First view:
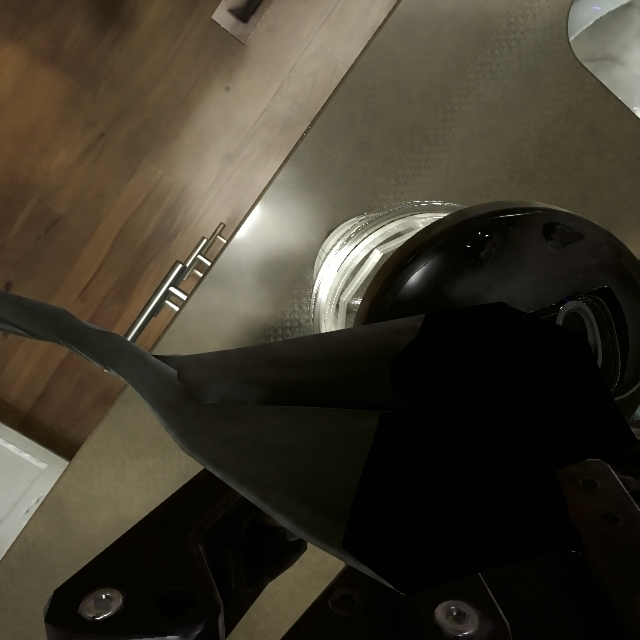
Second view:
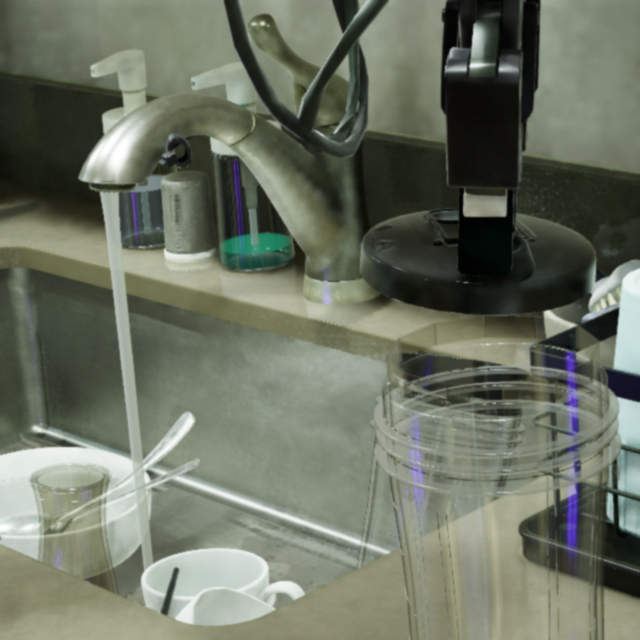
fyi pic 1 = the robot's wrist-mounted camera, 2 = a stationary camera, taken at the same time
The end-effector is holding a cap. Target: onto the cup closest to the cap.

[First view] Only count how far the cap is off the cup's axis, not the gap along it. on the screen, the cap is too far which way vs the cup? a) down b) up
b
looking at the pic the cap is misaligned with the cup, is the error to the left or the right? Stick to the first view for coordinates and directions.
to the right
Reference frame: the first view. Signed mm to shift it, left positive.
4.8 mm
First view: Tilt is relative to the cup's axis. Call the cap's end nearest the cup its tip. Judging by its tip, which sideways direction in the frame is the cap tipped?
Right
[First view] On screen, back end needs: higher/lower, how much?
Higher, 6°
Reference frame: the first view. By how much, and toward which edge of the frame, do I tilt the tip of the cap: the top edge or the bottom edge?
6° toward the bottom edge
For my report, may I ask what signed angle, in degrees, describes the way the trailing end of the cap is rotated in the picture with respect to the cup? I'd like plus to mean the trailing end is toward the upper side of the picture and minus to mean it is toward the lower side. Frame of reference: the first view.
-6°
